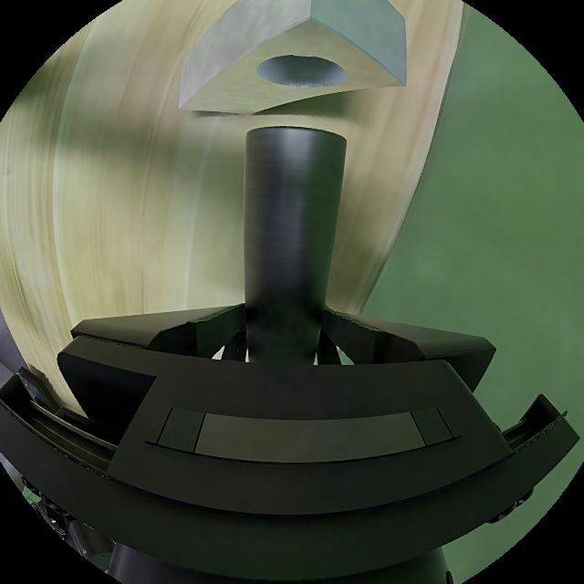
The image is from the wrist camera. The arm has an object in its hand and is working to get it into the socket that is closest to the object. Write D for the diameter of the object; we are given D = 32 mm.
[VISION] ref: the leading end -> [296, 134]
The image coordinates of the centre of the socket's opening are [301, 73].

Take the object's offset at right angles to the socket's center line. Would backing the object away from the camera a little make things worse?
No
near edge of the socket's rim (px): [303, 54]
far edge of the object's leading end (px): [296, 140]
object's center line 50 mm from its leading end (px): [286, 274]
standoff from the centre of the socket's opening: 28 mm
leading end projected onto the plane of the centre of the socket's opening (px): [302, 61]
